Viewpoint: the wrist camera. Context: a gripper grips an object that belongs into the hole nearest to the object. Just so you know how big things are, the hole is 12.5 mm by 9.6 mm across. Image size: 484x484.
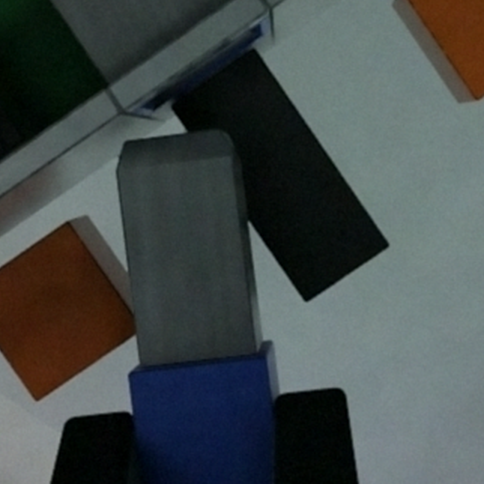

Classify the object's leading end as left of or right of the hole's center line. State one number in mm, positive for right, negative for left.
-6
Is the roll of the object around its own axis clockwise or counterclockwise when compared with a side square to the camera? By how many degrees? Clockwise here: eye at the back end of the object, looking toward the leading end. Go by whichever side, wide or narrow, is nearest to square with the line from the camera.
8.1° counterclockwise
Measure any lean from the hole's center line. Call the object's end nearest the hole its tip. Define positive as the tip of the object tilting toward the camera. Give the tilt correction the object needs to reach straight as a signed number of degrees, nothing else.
2.2
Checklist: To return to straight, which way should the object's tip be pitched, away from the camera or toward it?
The tip should be pitched 2.2° toward the camera.
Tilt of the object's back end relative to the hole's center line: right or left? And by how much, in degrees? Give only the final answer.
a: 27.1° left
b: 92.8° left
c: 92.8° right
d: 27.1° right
a
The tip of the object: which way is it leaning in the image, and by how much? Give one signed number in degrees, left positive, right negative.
-27.1°
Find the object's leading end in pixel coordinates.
[176, 136]
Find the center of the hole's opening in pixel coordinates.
[204, 68]
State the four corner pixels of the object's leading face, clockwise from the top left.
[117, 140], [224, 126], [232, 131], [132, 145]
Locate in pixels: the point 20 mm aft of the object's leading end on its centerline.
[200, 326]
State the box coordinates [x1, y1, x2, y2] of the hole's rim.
[146, 27, 257, 105]
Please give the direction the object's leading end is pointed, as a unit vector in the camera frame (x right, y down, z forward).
[-0.12, -0.99, 0.01]
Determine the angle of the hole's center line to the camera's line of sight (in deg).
84.1
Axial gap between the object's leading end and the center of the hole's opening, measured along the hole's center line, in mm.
4 mm
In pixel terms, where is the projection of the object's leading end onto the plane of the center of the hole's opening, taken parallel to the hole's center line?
[153, 102]
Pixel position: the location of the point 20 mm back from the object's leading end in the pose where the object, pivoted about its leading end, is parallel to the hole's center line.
[284, 293]
